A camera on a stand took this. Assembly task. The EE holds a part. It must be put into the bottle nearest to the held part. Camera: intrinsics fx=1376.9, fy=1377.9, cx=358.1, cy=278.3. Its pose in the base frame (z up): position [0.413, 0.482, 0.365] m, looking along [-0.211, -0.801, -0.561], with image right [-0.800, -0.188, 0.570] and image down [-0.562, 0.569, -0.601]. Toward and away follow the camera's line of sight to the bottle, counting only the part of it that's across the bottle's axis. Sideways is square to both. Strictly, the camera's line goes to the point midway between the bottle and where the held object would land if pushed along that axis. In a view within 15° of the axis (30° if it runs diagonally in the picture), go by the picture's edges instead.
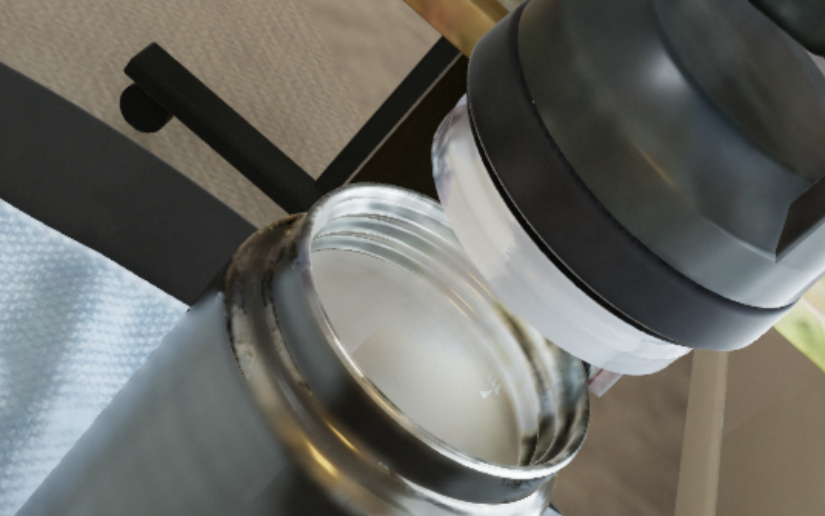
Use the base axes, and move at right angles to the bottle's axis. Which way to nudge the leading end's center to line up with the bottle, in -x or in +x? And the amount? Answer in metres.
+x, 0.0072 m
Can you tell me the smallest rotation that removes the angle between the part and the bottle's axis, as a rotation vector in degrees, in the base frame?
[3, 2, 0]
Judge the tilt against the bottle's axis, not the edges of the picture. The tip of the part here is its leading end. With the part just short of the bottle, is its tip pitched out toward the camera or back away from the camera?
Back away from the camera
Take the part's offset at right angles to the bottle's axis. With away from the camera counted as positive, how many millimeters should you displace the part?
-14.0 mm
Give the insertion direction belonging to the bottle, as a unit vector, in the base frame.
[0.00, 0.00, -1.00]
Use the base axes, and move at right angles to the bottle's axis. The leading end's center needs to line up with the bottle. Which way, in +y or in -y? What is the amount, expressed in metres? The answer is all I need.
+y, 0.0123 m
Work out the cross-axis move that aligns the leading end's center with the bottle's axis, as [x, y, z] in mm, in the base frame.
[7.2, 12.3, 0.0]
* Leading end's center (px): [562, 233]
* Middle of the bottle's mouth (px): [454, 319]
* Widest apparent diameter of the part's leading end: 334 px
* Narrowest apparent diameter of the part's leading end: 162 px
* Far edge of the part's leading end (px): [615, 182]
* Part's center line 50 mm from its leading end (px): [746, 75]
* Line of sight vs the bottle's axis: 57 degrees
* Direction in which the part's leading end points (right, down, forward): [-0.58, 0.56, 0.59]
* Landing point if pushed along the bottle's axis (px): [488, 304]
